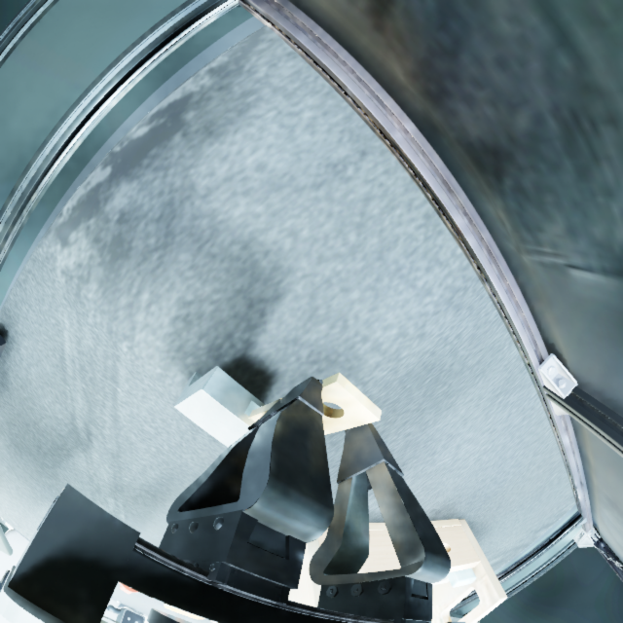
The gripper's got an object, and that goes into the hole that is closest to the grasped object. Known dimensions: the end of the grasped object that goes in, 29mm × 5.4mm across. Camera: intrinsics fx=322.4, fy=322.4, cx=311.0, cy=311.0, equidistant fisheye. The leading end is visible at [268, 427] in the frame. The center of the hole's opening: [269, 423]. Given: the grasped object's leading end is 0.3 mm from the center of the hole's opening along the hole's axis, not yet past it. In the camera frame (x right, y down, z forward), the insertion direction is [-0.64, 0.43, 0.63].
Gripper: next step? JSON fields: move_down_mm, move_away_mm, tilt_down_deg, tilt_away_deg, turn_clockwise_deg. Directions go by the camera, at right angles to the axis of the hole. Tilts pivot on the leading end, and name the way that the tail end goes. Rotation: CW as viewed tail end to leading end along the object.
{"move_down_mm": -2.5, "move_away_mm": 1.8, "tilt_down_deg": 0, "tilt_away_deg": 0, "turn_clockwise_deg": 1}
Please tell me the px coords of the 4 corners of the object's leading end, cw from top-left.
[252, 410], [288, 436], [285, 443], [248, 417]
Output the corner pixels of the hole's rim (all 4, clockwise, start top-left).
[251, 400], [292, 431], [287, 444], [244, 413]
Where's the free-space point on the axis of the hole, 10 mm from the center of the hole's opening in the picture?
[279, 419]
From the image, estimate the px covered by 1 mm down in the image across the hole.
1.7
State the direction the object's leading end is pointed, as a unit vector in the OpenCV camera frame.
[-0.65, 0.43, 0.63]
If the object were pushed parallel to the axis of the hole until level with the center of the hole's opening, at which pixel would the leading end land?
[268, 427]
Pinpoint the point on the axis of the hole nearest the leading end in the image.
[269, 422]
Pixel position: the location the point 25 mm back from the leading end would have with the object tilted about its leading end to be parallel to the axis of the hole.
[294, 419]
